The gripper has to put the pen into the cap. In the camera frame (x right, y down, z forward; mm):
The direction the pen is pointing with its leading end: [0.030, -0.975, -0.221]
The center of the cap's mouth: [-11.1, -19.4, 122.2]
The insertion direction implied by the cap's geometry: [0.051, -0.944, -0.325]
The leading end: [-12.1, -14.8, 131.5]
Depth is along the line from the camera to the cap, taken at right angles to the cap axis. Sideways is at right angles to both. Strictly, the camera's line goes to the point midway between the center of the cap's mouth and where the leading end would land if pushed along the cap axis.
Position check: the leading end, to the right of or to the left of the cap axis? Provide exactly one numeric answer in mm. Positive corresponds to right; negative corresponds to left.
-0.1
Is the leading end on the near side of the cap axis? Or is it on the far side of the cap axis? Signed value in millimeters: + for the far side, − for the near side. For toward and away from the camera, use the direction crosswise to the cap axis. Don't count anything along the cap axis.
7.3
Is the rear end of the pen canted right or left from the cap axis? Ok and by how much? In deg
Right, 0.7 degrees
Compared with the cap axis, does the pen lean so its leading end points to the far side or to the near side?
Far side
